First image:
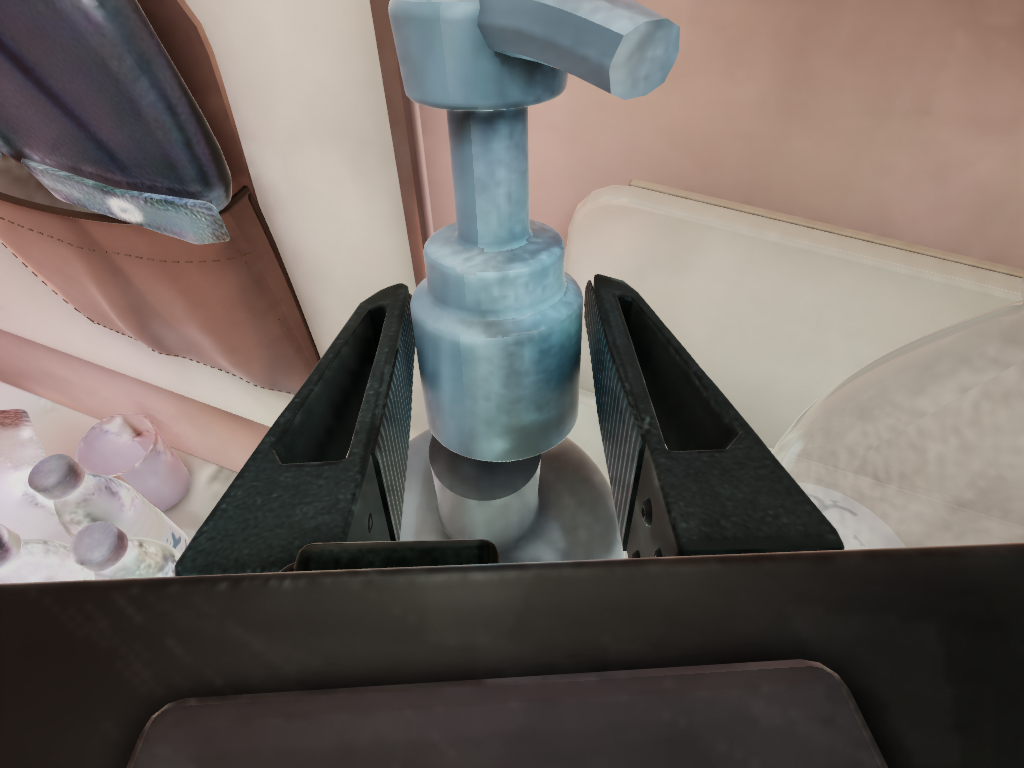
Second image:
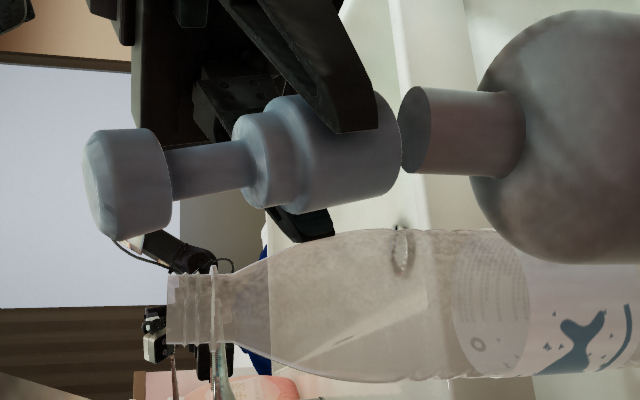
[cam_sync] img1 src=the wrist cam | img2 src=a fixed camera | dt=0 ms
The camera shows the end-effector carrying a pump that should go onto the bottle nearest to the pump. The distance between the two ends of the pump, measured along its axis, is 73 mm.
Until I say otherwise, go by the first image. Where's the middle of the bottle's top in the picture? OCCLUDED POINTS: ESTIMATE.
[485, 448]

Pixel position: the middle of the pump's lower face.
[502, 411]

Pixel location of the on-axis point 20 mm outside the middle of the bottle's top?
[482, 394]

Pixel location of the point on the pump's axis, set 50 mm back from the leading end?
[489, 148]

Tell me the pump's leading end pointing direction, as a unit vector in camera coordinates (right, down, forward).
[0.03, 0.80, 0.60]

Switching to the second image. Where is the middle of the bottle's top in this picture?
[412, 130]

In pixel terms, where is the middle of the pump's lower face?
[369, 142]

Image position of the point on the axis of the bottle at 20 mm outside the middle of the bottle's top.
[341, 126]

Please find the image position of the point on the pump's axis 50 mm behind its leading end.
[190, 172]

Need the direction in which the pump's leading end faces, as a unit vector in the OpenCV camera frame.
[0.86, -0.18, 0.47]

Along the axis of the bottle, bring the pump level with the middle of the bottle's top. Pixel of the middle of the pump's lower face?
[409, 144]

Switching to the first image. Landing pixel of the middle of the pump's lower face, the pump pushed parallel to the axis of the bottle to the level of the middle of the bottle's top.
[502, 441]

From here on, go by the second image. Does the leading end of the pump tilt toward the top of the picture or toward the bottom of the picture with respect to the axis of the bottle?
Up

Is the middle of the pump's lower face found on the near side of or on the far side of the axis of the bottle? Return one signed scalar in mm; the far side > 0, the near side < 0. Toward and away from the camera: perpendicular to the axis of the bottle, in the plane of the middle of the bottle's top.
1.1

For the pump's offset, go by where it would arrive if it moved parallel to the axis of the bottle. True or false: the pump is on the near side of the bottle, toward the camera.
False

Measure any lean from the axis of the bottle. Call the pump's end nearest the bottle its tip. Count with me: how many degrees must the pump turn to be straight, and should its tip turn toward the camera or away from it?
15 degrees, toward the camera.

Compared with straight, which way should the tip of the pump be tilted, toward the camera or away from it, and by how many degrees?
Toward the camera, 15°

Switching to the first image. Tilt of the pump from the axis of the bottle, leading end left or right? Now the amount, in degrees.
Right, 1°

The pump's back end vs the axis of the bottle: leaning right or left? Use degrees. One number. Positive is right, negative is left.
-1
